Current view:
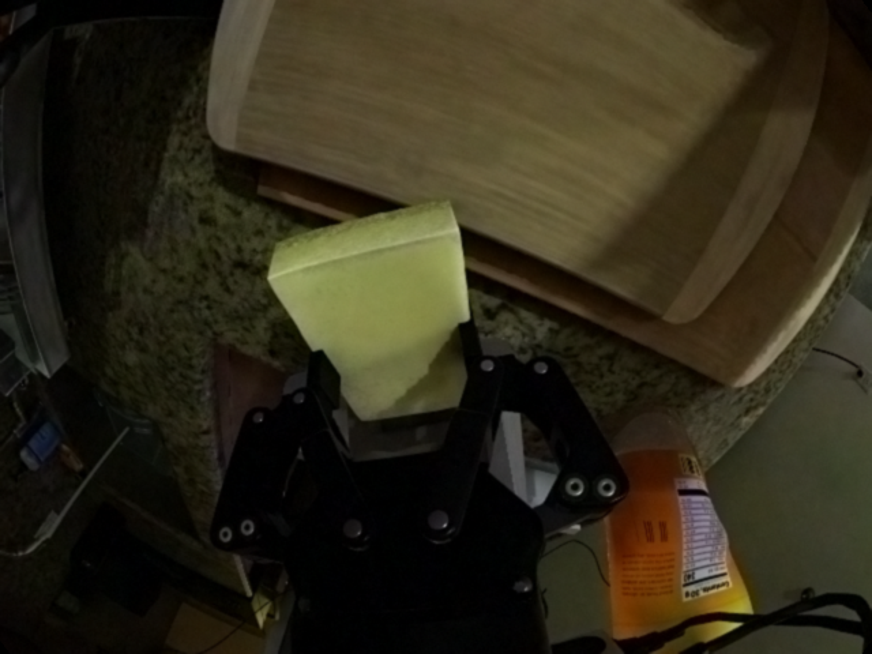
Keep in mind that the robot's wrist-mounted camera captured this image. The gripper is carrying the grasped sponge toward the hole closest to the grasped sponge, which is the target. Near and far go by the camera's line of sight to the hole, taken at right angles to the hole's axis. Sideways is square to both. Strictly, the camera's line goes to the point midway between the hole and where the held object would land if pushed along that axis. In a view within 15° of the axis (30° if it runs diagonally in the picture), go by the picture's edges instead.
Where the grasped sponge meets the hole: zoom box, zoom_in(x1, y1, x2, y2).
zoom_in(200, 120, 680, 600)
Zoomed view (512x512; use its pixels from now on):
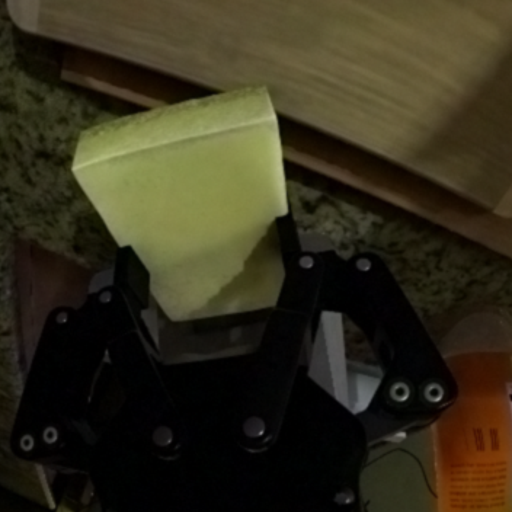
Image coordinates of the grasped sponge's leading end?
(233, 296)
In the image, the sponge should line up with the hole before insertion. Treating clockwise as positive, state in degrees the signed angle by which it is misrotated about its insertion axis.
-3°
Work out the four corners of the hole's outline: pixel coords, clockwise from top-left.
(177, 298), (289, 269), (297, 313), (180, 338)
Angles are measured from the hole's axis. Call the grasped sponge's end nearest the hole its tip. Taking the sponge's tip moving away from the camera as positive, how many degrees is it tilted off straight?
3°
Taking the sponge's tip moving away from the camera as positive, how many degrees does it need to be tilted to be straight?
-3°
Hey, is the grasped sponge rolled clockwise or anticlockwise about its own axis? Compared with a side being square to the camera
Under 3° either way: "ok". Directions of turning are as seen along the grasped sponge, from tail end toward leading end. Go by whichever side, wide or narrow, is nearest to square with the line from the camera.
Clockwise
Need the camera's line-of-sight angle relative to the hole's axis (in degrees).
28°
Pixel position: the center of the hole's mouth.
(232, 306)
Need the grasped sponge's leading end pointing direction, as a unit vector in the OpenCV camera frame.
[0.16, 0.64, 0.76]
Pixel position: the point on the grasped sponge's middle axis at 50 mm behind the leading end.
(211, 241)
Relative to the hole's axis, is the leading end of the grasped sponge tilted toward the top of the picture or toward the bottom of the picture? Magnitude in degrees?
Down, 18°
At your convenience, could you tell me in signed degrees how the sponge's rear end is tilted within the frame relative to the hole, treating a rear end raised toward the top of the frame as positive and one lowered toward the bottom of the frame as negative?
+18°
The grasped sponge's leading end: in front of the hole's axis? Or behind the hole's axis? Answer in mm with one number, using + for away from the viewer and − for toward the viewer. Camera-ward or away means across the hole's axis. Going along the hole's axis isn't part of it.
-3
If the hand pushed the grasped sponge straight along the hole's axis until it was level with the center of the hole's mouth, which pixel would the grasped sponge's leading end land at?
(241, 300)
